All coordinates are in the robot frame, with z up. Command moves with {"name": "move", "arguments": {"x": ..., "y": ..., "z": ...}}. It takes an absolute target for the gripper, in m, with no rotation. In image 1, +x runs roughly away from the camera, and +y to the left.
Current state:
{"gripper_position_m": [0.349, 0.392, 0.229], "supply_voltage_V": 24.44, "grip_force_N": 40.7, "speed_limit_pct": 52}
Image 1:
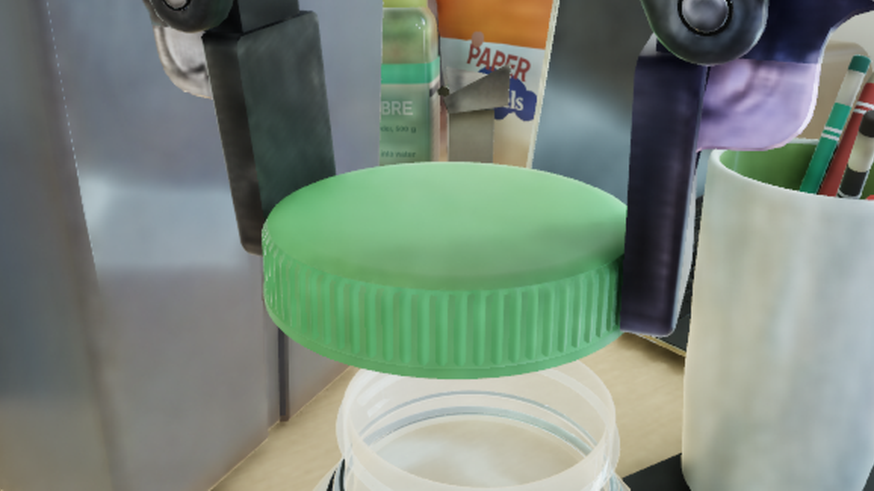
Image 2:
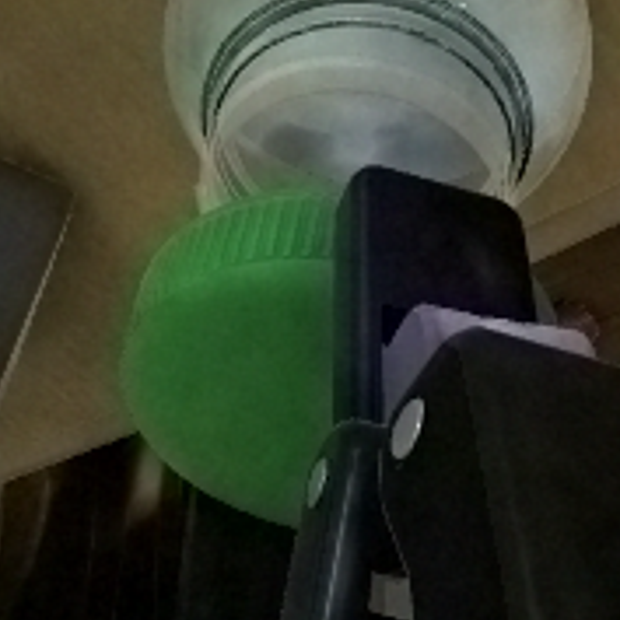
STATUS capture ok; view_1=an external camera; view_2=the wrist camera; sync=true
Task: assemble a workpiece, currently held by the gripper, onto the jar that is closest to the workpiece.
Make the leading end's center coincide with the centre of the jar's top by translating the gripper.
{"name": "move", "arguments": {"x": 0.350, "y": 0.387, "z": 0.205}}
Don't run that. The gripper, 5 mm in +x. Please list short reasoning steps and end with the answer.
Now at [0.349, 0.392, 0.229]
Move by [0.005, 0.000, 0.000]
x: 0.349 + 0.005 = 0.354
y: 0.392 + 0.000 = 0.392
z: 0.229 + 0.000 = 0.229
Answer: {"name": "move", "arguments": {"x": 0.354, "y": 0.392, "z": 0.229}}
